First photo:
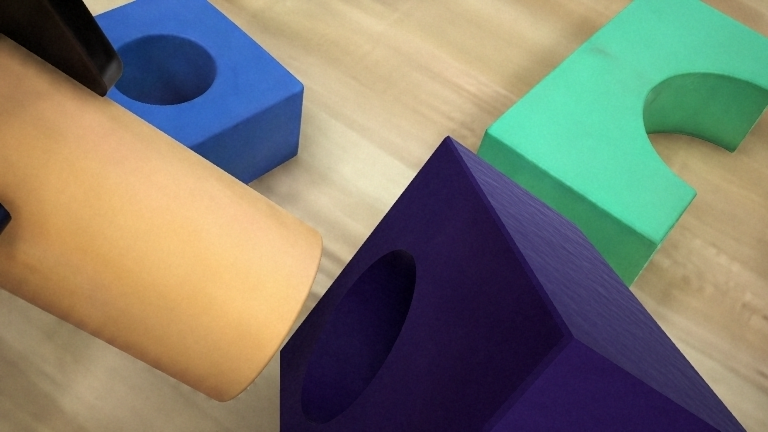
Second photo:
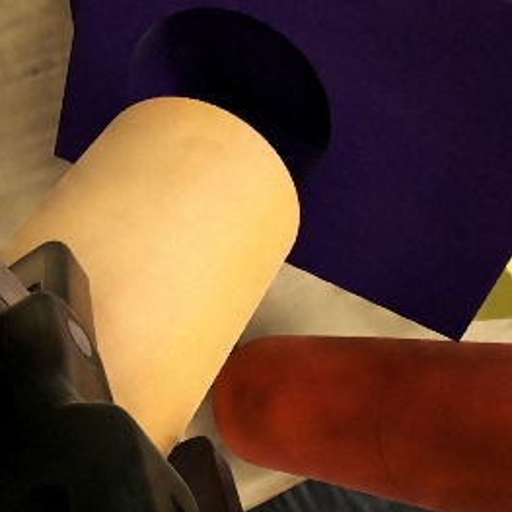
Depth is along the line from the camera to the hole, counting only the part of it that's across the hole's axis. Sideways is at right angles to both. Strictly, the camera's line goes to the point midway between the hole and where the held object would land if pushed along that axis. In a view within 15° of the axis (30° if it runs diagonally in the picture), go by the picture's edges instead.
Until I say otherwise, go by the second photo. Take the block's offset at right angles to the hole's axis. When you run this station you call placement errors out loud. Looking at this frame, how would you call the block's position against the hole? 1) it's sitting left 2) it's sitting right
2
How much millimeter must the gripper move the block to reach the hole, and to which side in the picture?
4.3 mm to the left
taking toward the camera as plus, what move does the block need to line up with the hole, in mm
+3.3 mm
